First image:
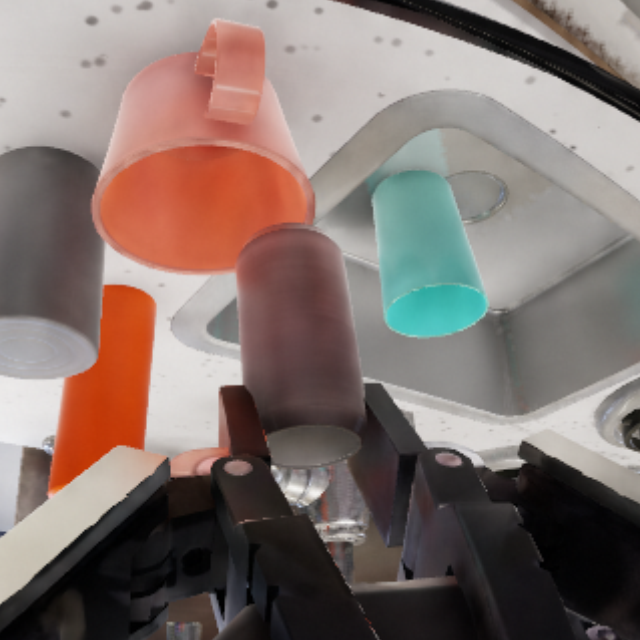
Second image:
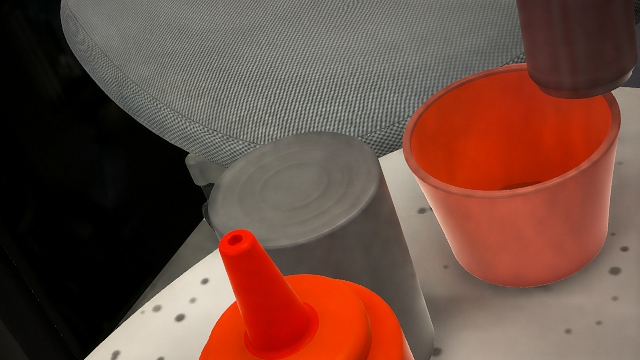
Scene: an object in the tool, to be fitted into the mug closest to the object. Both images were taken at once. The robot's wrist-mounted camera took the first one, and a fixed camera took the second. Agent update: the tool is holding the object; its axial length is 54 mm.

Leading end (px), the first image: [288, 253]
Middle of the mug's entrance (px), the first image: [204, 216]
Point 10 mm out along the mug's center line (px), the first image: [204, 247]
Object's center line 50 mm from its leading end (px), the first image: [306, 431]
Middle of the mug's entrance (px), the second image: [507, 124]
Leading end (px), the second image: [583, 75]
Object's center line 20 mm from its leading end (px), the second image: [574, 5]
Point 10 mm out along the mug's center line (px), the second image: [502, 94]
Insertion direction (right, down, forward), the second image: [0.27, 0.76, 0.59]
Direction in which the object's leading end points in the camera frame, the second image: [0.26, 0.81, 0.52]
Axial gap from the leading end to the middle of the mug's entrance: 11.1 mm
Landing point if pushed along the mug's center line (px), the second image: [587, 110]
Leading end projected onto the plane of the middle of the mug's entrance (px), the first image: [284, 218]

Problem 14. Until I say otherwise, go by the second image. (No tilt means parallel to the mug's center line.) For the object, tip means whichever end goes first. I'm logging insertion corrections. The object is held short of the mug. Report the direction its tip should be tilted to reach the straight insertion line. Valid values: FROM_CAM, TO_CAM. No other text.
FROM_CAM

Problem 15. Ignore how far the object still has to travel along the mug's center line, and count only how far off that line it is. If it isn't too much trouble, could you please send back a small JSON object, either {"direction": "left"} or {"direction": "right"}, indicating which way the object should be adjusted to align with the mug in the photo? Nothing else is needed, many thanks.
{"direction": "left"}

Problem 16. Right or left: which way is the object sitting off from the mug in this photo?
right

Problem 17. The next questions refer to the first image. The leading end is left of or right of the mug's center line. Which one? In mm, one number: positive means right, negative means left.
21.0

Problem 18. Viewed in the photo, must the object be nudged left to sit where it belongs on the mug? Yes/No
Yes
